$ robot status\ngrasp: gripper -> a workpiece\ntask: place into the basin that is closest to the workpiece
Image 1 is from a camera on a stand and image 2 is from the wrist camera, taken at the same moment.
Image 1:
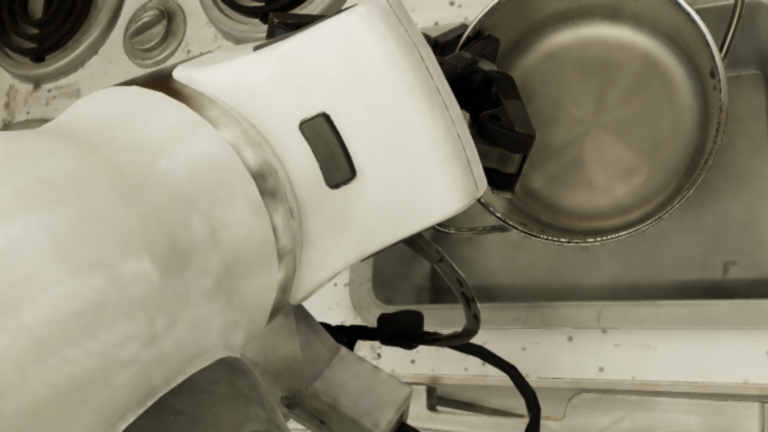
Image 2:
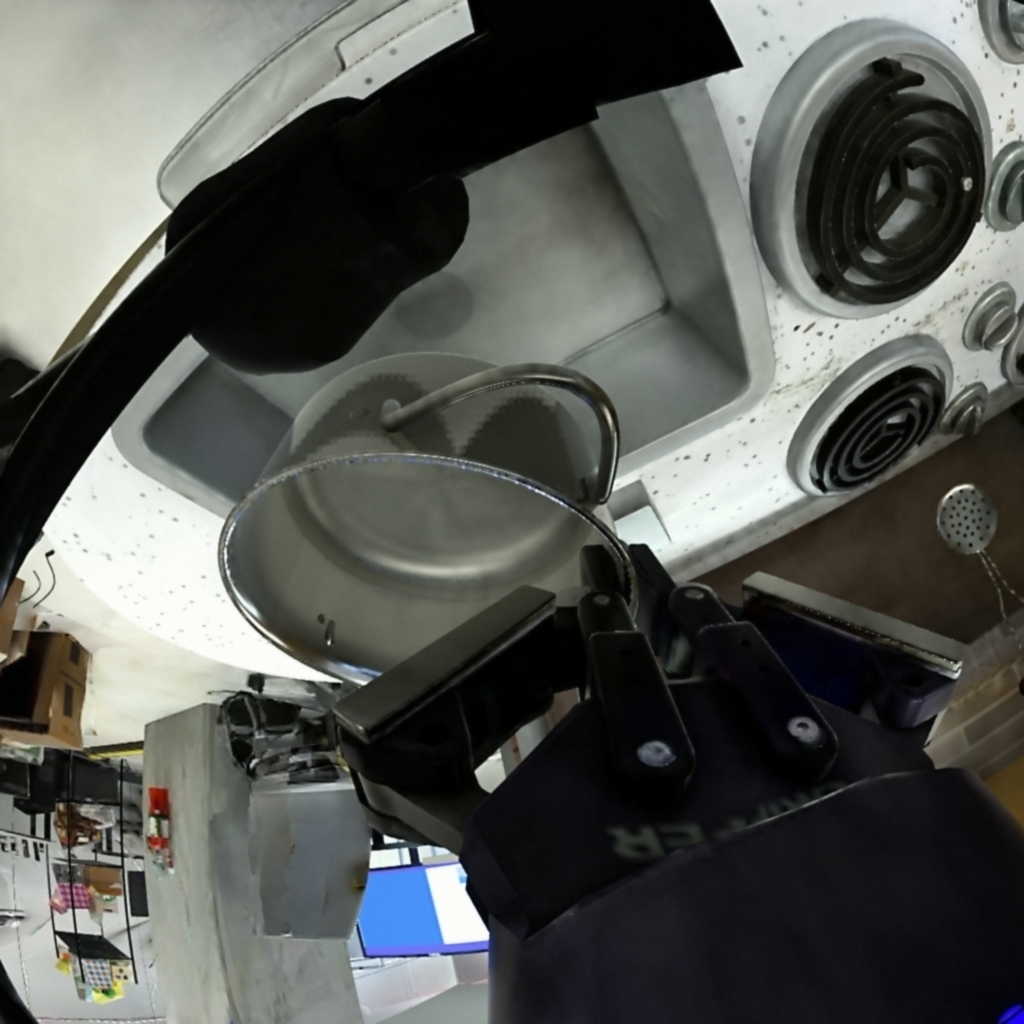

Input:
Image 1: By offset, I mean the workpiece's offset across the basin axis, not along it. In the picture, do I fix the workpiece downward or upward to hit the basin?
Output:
Fix it downward in the picture.
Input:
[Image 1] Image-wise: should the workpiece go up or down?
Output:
Down
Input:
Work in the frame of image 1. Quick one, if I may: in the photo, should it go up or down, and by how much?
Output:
Down, 9 mm
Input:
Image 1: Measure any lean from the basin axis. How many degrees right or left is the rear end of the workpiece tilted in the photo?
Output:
5° right.
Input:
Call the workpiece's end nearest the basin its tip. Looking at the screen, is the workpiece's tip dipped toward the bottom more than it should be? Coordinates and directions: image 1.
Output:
No
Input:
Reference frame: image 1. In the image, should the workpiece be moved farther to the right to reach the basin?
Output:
No
